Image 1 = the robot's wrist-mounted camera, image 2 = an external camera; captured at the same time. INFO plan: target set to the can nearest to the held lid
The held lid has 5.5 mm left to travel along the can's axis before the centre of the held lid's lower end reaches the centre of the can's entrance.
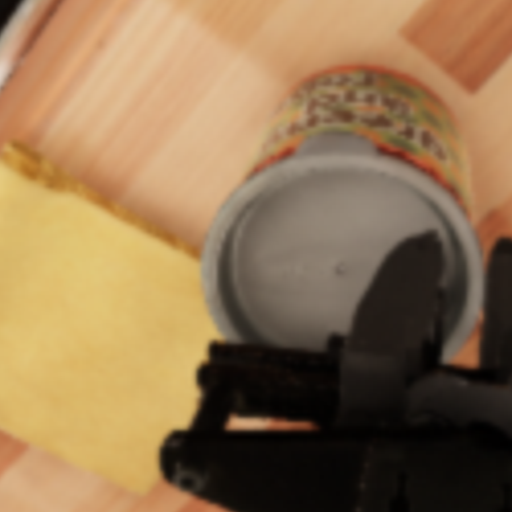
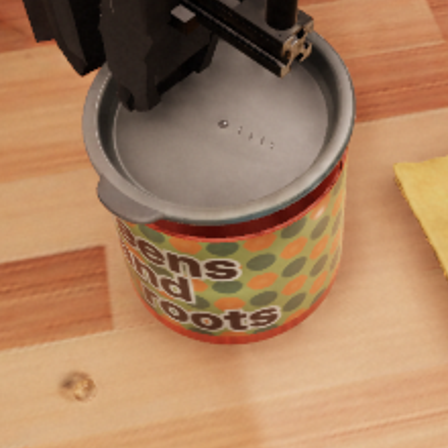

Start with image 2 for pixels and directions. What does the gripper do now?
Swing the held lid's rear end 3° right and 2° farther from the camera, pivoting on its leading end. Then slide it straight in.
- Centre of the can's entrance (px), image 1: [347, 256]
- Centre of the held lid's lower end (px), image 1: [345, 269]
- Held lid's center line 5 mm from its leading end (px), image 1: [343, 279]
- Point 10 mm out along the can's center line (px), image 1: [343, 279]
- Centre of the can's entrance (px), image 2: [222, 136]
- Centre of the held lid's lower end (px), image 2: [221, 121]
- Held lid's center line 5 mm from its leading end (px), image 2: [219, 108]
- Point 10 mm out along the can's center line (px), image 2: [219, 109]
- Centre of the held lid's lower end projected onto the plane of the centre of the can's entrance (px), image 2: [222, 135]
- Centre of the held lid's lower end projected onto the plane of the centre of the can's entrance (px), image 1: [347, 257]
